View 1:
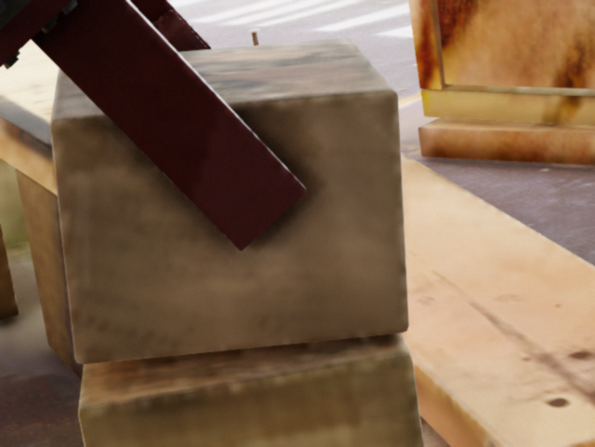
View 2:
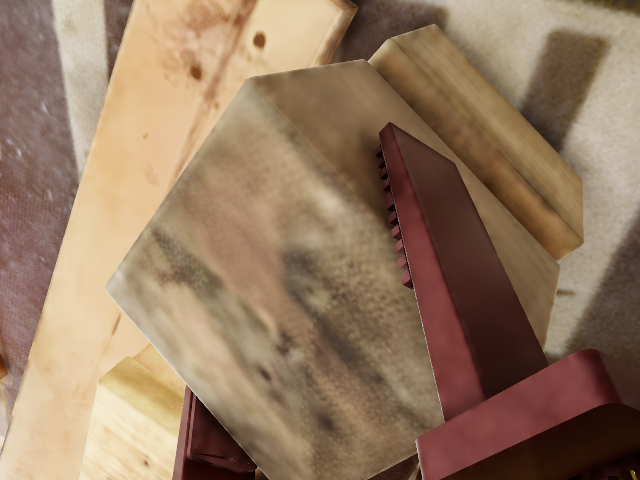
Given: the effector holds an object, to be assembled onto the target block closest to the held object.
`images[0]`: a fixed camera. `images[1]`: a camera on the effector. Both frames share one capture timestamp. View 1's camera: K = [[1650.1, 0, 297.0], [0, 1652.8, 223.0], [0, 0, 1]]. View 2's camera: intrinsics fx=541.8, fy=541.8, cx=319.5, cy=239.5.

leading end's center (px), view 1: [232, 300]
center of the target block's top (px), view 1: [236, 326]
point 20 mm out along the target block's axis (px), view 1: [225, 257]
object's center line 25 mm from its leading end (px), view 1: [226, 214]
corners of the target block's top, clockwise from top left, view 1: [88, 303], [369, 256], [412, 352], [76, 410]
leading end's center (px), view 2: [373, 240]
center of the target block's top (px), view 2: [391, 223]
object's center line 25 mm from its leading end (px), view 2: [343, 268]
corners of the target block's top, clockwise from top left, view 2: [388, 35], [587, 244], [393, 367], [239, 207]
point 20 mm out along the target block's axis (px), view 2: [373, 247]
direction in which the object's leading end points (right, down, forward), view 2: [0.45, -0.34, 0.83]
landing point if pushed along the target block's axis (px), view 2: [378, 234]
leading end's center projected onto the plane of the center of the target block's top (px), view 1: [235, 318]
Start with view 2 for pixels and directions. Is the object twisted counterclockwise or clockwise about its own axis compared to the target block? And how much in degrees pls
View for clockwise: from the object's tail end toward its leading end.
1 degree counterclockwise
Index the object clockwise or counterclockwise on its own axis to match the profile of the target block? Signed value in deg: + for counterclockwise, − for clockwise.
-1
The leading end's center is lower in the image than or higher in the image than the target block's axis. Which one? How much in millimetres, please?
4.8 mm lower
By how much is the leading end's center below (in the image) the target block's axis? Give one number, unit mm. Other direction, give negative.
+4.8
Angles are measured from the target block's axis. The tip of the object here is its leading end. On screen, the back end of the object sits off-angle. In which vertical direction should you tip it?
Down
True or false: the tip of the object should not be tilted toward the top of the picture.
False
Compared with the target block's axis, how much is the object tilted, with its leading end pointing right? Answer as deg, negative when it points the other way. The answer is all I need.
+3
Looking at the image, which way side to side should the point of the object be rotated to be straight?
Left
